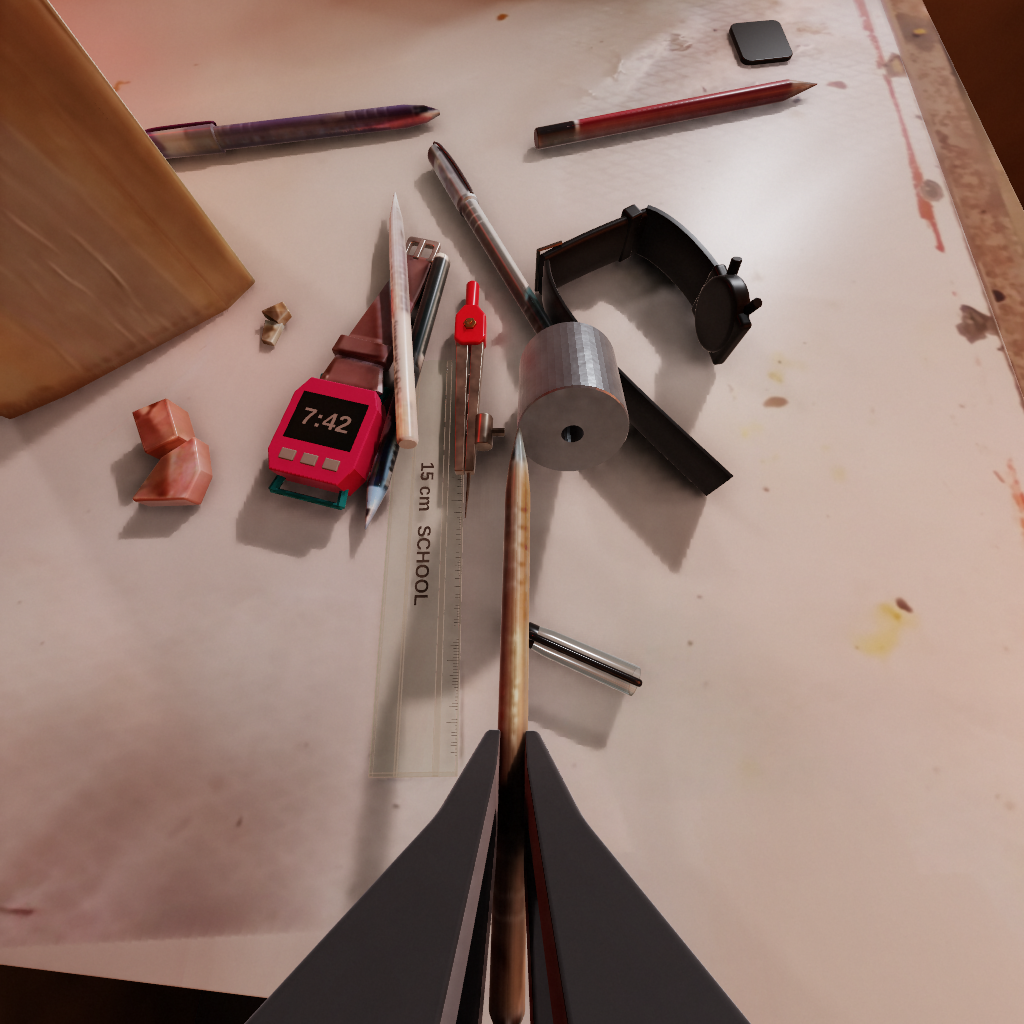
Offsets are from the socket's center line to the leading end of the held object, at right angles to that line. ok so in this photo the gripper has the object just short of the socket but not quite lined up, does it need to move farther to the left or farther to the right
farther to the right

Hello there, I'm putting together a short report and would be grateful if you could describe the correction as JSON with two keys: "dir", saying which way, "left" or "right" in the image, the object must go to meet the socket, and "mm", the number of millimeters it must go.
{"dir": "right", "mm": 17}

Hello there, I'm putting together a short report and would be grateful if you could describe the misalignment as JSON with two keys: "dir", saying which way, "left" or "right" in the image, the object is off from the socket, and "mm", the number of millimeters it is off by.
{"dir": "left", "mm": 17}

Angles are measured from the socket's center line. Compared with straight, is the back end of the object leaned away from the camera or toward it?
Away from the camera

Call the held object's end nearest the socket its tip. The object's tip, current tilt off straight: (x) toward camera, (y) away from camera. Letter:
x

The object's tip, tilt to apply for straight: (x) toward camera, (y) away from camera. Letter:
y

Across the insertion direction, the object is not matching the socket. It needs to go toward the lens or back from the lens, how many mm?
Back from the lens, 6 mm.

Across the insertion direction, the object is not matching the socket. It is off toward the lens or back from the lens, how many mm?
Toward the lens, 6 mm.

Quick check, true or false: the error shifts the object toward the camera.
True
